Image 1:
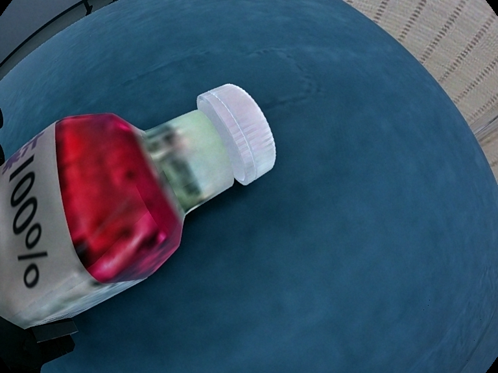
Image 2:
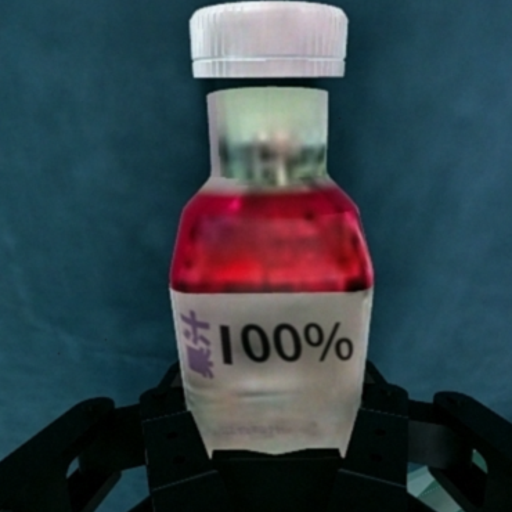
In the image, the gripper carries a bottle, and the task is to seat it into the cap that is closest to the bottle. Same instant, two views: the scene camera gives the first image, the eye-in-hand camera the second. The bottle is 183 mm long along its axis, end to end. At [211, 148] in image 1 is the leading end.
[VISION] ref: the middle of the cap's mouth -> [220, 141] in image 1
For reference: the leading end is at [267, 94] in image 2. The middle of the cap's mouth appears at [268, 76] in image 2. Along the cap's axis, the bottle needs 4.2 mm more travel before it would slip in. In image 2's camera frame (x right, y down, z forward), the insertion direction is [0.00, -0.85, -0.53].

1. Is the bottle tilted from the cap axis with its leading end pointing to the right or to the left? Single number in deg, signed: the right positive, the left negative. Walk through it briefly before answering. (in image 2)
Leading end at [267, 94]
50 mm back along its center line: [269, 263]
If it were straight, that would be at [266, 256]
The difference has a component of 3.7 px to the right
At about 2.88 px/mm, that's 3.7 / 2.88 = 1.3 mm
Its tail end leans asin(1.3 / 50) = 1° that way, so its leading end points to the left
So: -1
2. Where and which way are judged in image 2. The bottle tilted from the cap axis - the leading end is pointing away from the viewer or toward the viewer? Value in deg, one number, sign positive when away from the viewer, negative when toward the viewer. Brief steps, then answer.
If it were straight, the bottle would be seen about 92° from end-on
It's seen about 85° from end-on
Its tail end leans 92 - 85 = 7° toward the viewer, so its leading end points away from the viewer
So: 7
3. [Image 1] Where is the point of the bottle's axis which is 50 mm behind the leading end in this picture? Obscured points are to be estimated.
[99, 210]
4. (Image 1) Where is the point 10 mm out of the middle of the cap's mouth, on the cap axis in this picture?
[197, 153]
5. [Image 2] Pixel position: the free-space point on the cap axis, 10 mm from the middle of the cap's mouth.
[267, 118]
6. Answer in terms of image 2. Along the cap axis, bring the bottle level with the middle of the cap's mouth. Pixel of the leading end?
[267, 76]
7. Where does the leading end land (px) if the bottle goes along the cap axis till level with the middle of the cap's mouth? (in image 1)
[220, 143]
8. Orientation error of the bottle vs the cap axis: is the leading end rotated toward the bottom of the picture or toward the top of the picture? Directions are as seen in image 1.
down
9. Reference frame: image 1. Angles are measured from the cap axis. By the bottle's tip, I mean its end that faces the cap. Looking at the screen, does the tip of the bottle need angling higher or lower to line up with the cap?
Higher
